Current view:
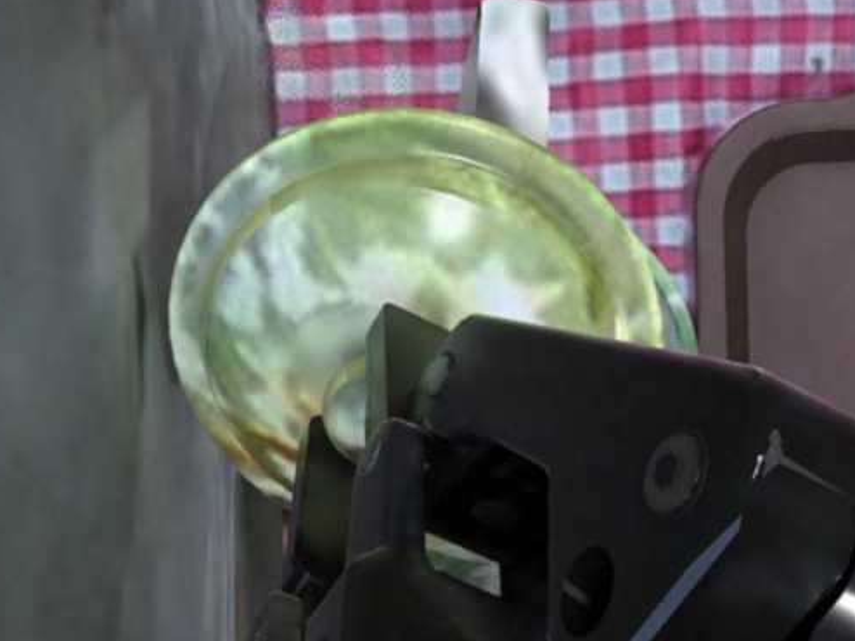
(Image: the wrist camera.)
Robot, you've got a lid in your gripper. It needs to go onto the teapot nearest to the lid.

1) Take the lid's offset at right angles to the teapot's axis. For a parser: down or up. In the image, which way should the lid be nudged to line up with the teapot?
down
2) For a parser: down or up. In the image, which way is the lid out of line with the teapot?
up
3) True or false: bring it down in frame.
True
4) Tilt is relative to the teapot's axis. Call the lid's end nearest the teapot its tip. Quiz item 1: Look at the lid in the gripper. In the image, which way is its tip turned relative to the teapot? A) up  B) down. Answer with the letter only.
A
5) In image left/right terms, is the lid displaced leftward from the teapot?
Yes
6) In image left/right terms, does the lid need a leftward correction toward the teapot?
No
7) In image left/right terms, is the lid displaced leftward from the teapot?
Yes
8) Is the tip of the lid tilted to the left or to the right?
The tip is tilted to the right.
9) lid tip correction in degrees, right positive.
-8.5
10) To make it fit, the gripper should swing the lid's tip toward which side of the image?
Left
